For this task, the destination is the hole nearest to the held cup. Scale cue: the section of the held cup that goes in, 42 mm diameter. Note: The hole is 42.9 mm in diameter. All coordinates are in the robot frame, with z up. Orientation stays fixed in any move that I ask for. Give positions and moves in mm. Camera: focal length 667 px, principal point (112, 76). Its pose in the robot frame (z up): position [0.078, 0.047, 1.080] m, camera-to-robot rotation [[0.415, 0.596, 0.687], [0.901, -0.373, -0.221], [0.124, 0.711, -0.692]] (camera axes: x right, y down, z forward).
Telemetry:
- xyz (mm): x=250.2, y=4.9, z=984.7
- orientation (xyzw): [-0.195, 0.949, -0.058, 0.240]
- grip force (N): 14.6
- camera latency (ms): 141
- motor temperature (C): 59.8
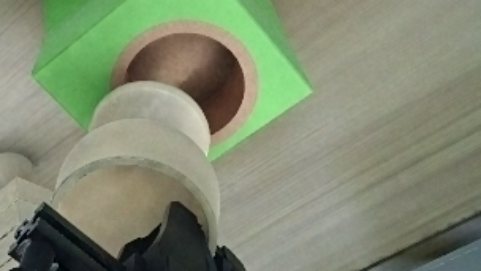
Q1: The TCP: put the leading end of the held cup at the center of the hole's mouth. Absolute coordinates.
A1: x=248.9, y=21.3, z=971.6
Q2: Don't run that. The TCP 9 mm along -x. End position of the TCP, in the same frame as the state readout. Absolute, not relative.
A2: x=241.2, y=4.9, z=984.7
